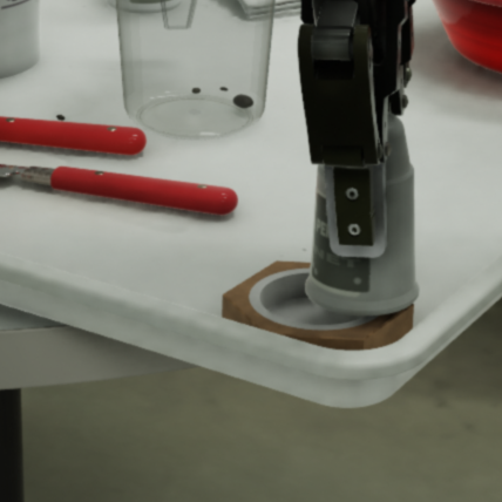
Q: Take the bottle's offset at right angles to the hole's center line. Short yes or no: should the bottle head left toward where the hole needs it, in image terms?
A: Yes
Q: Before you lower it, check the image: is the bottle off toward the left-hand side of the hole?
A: No
